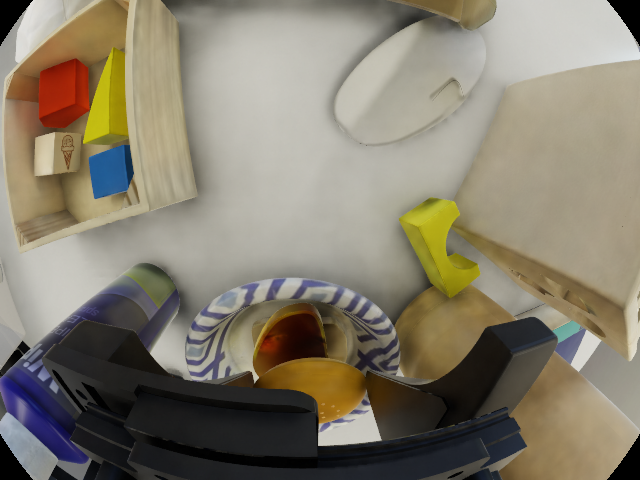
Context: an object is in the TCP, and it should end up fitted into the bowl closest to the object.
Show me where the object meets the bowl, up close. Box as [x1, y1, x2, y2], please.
[130, 120, 490, 480]
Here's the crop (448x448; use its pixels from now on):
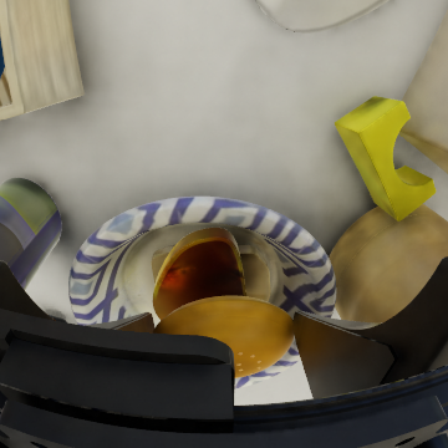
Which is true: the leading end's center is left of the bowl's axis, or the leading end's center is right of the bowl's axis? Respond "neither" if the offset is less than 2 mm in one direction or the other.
Right
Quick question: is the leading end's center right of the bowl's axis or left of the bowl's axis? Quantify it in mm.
Right, 10.0 mm
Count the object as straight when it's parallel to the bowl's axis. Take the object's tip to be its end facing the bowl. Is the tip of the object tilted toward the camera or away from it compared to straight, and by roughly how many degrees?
Toward the camera, 10°
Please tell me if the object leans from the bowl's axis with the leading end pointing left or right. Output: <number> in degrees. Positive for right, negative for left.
-1
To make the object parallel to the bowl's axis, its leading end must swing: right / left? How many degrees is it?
Right, 1°
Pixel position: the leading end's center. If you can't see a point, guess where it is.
(222, 332)
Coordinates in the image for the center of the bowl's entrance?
(202, 324)
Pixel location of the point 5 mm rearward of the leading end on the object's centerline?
(222, 340)
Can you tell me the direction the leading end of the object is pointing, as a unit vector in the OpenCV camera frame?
[-0.11, -0.43, 0.90]
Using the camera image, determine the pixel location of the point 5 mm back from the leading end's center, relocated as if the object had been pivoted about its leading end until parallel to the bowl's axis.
(222, 339)
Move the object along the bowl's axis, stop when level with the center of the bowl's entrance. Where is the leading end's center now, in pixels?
(221, 322)
